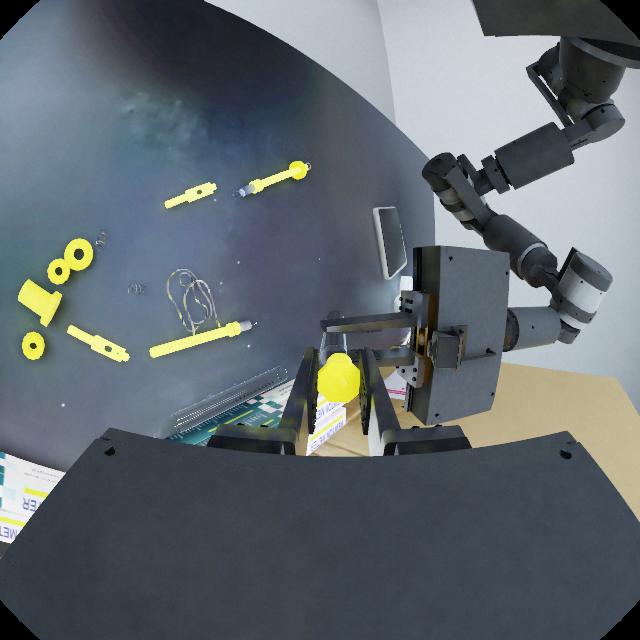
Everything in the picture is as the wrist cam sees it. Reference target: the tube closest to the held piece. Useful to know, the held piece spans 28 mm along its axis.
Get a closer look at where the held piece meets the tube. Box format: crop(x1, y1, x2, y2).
crop(290, 320, 390, 420)
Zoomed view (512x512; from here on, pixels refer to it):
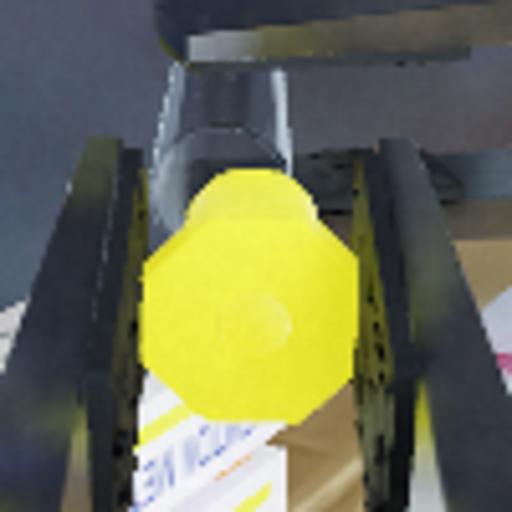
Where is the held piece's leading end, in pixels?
[252, 230]
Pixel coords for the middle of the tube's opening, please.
[220, 192]
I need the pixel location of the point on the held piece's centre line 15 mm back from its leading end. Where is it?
[253, 277]
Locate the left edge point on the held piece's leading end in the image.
[185, 228]
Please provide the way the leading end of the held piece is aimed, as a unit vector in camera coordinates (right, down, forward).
[0.06, -0.20, 0.98]
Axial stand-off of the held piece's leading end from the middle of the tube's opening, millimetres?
14.7 mm
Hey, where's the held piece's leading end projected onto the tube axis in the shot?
[218, 230]
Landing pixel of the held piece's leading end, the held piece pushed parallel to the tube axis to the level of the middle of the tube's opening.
[252, 192]
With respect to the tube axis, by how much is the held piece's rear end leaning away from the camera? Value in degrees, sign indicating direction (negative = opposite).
1
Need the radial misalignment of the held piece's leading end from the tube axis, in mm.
4.1
